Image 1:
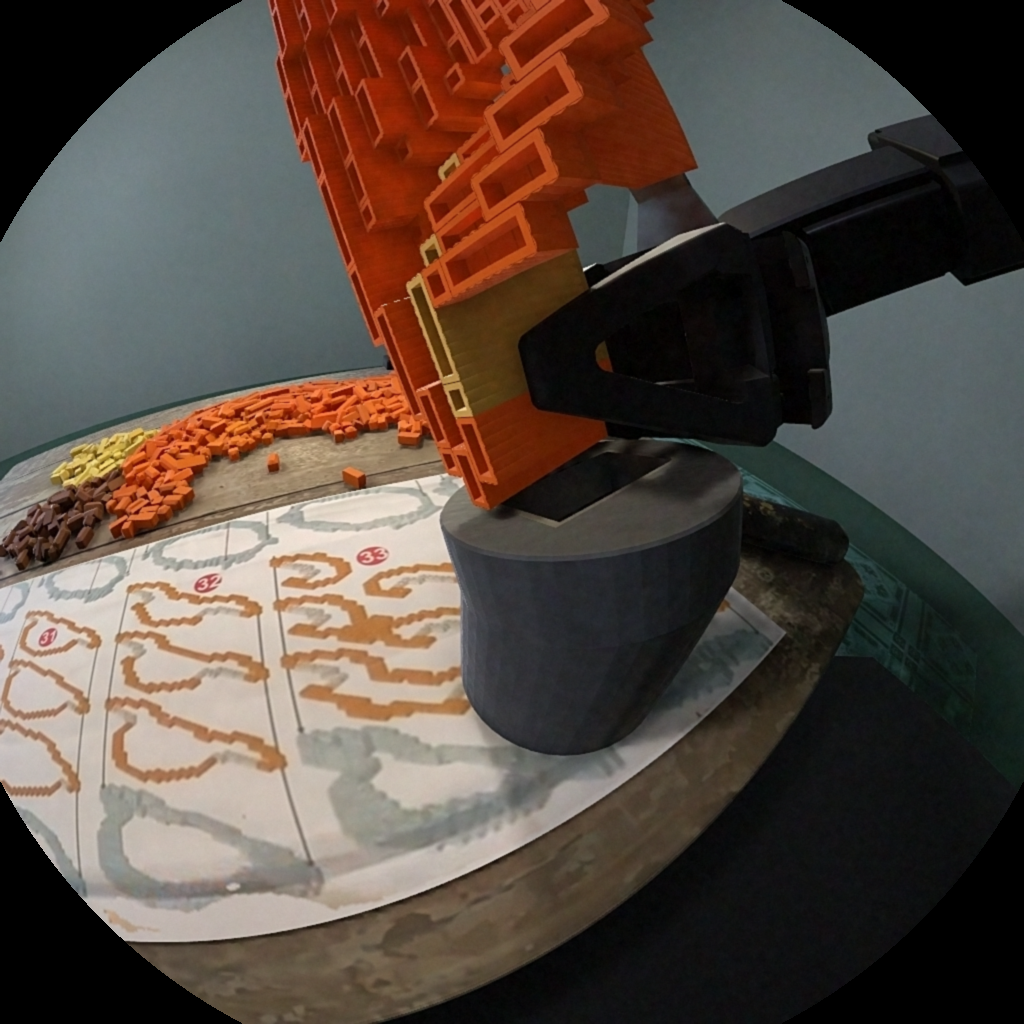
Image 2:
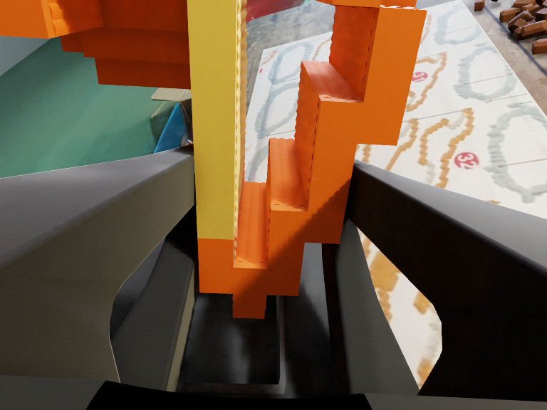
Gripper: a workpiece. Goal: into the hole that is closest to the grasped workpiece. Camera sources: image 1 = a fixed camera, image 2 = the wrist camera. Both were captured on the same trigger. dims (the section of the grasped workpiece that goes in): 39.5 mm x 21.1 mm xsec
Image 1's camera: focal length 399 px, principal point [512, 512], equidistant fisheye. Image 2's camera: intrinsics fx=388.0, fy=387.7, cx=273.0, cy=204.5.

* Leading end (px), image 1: [546, 468]
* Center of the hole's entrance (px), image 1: [588, 479]
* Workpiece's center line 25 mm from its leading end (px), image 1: [514, 367]
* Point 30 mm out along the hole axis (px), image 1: [567, 358]
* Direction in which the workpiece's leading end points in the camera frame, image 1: [0.31, 0.85, 0.42]
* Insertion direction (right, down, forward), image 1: [0.20, 0.91, 0.37]
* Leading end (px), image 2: [251, 263]
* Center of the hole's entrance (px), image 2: [232, 303]
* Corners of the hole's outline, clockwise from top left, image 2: [198, 245], [278, 247], [280, 384], [167, 382]
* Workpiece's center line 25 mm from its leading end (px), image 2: [255, 176]
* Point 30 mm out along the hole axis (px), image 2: [230, 208]
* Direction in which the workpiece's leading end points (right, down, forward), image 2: [-0.06, 0.87, 0.49]
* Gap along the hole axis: 5.4 mm
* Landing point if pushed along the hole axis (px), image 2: [251, 277]
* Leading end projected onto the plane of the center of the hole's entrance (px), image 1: [550, 489]

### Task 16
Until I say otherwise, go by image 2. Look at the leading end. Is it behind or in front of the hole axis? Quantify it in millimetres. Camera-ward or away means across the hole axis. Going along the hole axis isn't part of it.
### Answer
8.6 mm behind

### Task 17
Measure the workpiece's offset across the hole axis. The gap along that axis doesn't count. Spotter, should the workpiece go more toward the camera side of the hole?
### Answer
Yes

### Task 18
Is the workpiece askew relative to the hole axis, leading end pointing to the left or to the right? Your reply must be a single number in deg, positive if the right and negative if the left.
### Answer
-1

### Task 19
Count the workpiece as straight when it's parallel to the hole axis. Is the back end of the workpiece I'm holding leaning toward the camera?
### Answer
No.

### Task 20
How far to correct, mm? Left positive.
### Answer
4.9 mm

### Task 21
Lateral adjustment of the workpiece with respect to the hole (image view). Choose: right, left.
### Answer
Left
